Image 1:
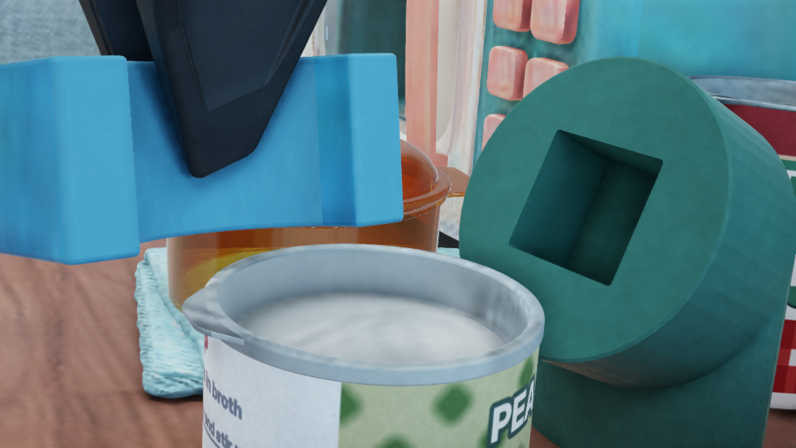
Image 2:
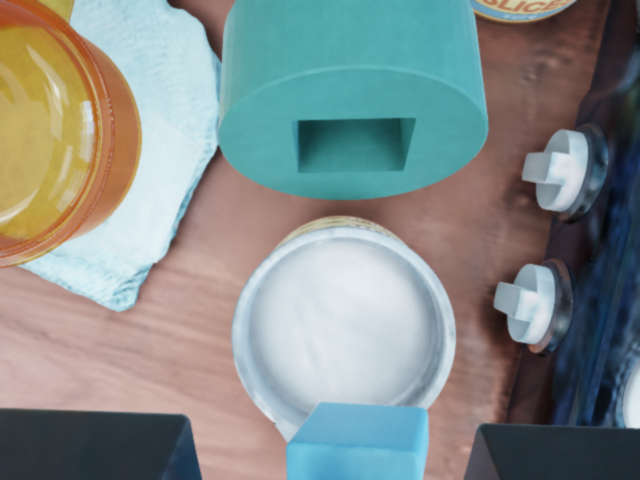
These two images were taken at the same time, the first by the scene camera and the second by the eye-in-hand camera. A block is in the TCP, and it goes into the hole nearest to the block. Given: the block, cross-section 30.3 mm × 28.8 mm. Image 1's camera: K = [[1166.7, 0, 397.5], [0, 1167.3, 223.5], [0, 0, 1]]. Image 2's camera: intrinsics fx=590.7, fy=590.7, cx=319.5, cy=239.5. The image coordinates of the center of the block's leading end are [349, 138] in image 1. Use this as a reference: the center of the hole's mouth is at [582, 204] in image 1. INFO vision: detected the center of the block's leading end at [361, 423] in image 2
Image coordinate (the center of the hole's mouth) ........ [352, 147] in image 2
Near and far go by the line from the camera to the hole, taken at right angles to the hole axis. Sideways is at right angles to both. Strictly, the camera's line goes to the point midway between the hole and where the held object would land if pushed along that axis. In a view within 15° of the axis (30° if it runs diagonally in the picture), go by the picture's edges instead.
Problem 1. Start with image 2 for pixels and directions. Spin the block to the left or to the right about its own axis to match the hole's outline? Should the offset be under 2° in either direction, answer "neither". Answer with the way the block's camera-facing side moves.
Right

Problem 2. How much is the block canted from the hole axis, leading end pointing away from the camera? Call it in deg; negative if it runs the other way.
-23

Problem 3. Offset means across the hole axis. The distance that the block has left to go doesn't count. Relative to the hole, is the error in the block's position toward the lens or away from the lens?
Away from the lens
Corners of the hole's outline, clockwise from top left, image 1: [557, 128], [664, 160], [610, 286], [507, 245]
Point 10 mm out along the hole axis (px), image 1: [557, 190]
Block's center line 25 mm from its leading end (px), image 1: [232, 146]
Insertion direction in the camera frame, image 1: [0.66, 0.28, 0.70]
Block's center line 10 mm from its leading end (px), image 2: [362, 462]
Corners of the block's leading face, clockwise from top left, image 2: [316, 400], [427, 406], [418, 451], [284, 441]
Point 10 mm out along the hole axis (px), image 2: [353, 181]
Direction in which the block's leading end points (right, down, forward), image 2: [-0.03, -1.00, -0.06]
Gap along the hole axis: 70.6 mm
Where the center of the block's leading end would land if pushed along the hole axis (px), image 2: [352, 164]
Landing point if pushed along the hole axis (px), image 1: [566, 244]

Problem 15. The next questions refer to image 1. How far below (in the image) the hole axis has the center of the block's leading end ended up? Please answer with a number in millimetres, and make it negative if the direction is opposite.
9.6

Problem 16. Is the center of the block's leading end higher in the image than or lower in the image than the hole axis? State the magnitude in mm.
9.6 mm lower
